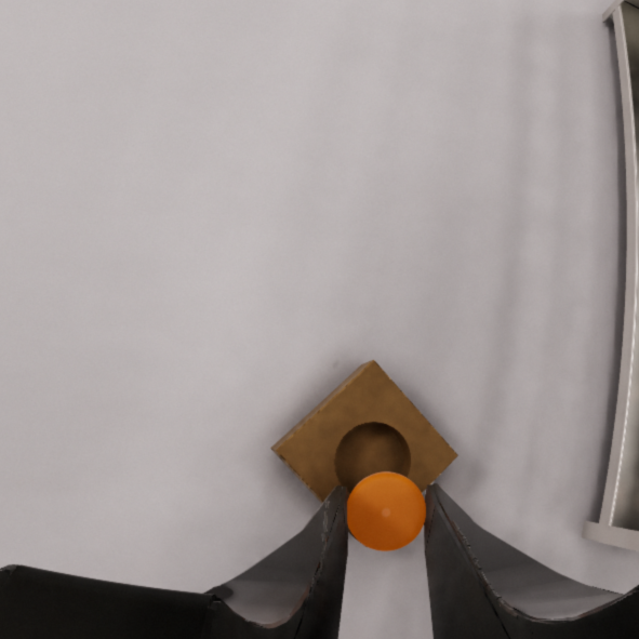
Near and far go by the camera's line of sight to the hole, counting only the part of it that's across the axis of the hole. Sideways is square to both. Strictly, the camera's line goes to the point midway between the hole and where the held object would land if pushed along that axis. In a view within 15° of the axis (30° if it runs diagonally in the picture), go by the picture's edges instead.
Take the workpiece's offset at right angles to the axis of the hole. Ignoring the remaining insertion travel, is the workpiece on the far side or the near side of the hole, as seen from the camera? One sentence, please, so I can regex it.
It is on the far side.
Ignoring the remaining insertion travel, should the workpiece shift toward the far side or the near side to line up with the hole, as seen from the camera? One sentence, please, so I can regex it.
It should shift toward the near side.
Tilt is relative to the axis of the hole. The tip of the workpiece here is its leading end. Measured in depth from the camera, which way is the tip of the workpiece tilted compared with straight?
Away from the camera
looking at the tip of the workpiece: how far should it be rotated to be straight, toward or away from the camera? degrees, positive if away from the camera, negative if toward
-17°
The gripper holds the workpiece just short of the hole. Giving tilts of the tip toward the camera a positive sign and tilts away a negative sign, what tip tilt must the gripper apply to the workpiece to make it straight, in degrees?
+17°
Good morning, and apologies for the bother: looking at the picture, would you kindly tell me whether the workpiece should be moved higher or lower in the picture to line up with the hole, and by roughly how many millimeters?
Higher, by 11.7 mm
